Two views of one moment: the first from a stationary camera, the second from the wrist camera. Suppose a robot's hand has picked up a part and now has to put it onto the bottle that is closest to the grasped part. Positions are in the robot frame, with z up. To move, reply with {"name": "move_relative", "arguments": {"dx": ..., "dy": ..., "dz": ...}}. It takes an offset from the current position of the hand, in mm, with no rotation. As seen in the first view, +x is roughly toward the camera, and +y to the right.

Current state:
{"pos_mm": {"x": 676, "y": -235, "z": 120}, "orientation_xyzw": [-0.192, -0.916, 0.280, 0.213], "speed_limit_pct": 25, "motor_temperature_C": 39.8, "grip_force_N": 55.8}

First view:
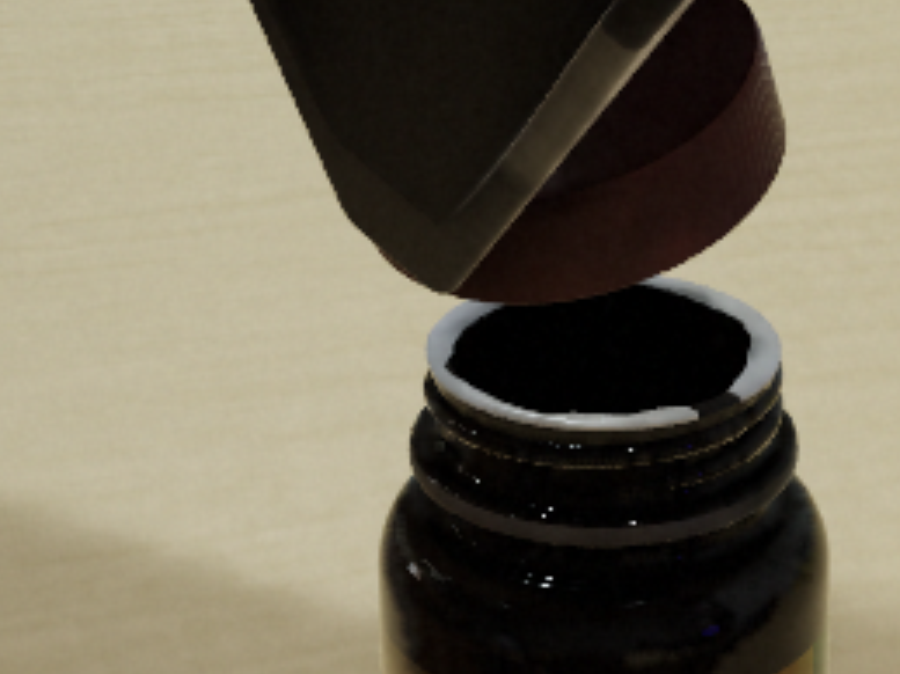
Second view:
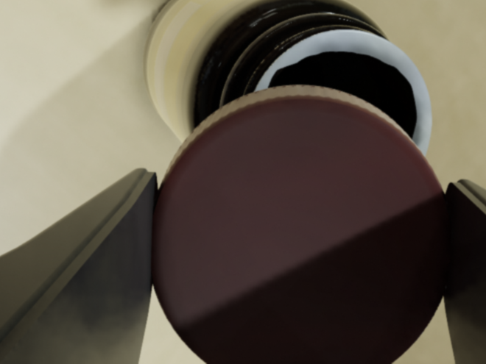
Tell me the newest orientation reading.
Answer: [-0.192, -0.916, 0.280, 0.213]

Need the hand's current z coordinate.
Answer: 120 mm

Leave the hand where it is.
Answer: {"name": "move_relative", "arguments": {"dx": 0, "dy": 0, "dz": 0}}

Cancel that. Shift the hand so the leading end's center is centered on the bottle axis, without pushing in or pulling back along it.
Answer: {"name": "move_relative", "arguments": {"dx": -19, "dy": 2, "dz": 0}}
